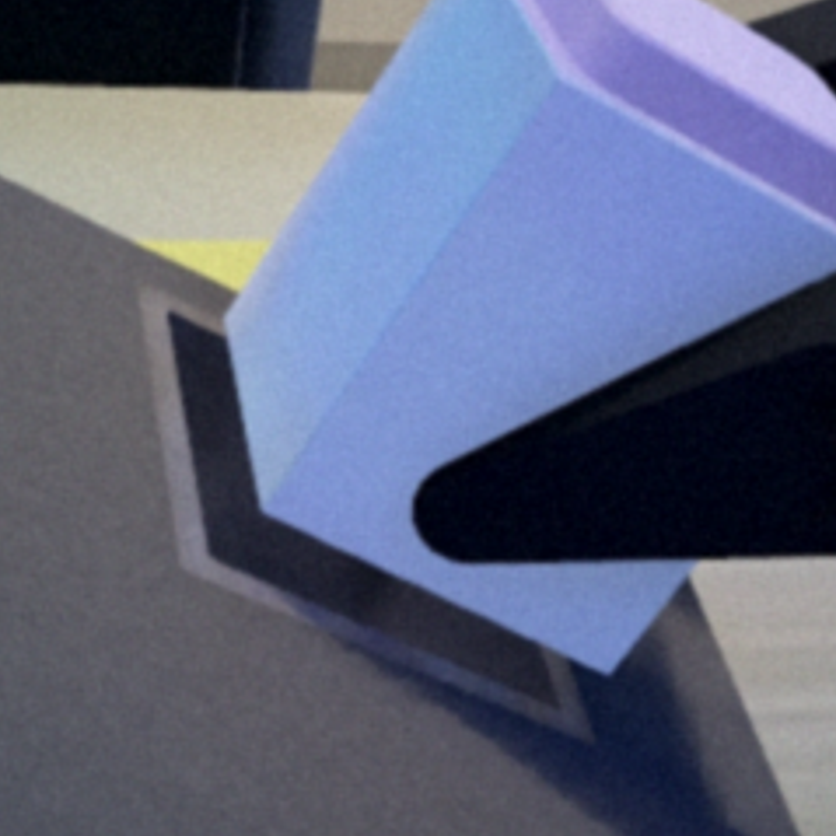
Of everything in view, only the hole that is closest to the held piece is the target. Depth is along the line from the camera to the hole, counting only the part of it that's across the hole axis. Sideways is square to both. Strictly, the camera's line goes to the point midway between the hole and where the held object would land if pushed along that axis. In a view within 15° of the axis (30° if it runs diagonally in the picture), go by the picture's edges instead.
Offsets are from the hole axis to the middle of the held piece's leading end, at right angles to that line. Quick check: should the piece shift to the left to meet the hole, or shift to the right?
It should shift to the left.

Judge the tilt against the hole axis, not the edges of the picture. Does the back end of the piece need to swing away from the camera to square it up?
No

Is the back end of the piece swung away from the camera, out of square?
Yes

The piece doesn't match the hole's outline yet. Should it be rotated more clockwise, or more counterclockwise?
It should be rotated more counterclockwise.

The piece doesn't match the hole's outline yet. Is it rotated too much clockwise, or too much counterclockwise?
It's rotated too much clockwise.

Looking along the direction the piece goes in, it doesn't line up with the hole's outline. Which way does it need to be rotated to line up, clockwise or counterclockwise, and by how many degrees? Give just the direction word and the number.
counterclockwise 5

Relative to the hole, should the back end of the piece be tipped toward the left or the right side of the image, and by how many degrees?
Toward the right side, 4 degrees

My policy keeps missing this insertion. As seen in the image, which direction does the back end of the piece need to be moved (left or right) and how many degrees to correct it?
Right, 4 degrees
